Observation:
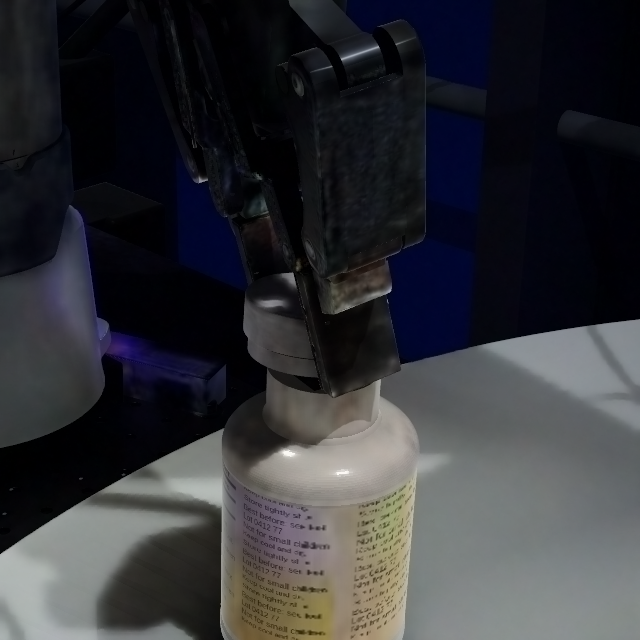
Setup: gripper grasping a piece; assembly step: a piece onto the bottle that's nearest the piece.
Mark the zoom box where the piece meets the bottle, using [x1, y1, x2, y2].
[180, 250, 440, 510]
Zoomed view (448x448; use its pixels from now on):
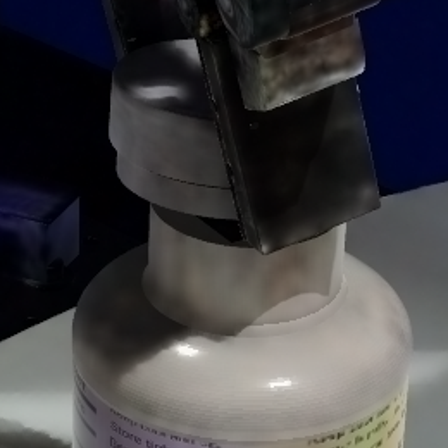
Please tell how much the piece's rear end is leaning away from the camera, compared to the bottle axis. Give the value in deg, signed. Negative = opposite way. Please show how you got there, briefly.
If it were straight, the piece would be seen about 62° from end-on
It's seen about 67° from end-on
Its rear end leans 67 - 62 = 5° away from the camera, so its bottom points toward the camera
So: 5
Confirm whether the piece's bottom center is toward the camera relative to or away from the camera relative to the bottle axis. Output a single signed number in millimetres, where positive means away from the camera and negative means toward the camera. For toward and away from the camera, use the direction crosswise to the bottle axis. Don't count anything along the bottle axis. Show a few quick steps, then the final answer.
Bottom at (228, 173), bottle at (248, 199)
Gap along the axis ≈ 3.7 mm
Pushed straight on, it lands at (227, 193)
Its miss has a component of 4.6 px away from the camera
Scale that way ≈ 2.92 px/mm
Offset = 4.6 / 2.92 = 1.6 mm
So: 1.6
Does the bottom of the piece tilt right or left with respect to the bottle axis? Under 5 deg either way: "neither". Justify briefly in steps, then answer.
Bottom at (228, 173)
10 mm back along its center line: (233, 116)
If it were straight, that would be at (230, 118)
The difference has a component of 2.1 px right
At about 6.25 px/mm, that's 2.1 / 6.25 = 0.3 mm
Its rear end leans asin(0.3 / 10) = 2° that way, so its bottom points left
So: neither
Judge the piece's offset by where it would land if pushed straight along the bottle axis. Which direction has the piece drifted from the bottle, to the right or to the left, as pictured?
It has drifted to the left.
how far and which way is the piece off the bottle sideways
3.5 mm left
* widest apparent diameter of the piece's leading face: 225 px
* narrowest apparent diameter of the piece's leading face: 87 px
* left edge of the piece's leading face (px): (116, 165)
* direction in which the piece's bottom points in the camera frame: [-0.07, 0.93, 0.37]
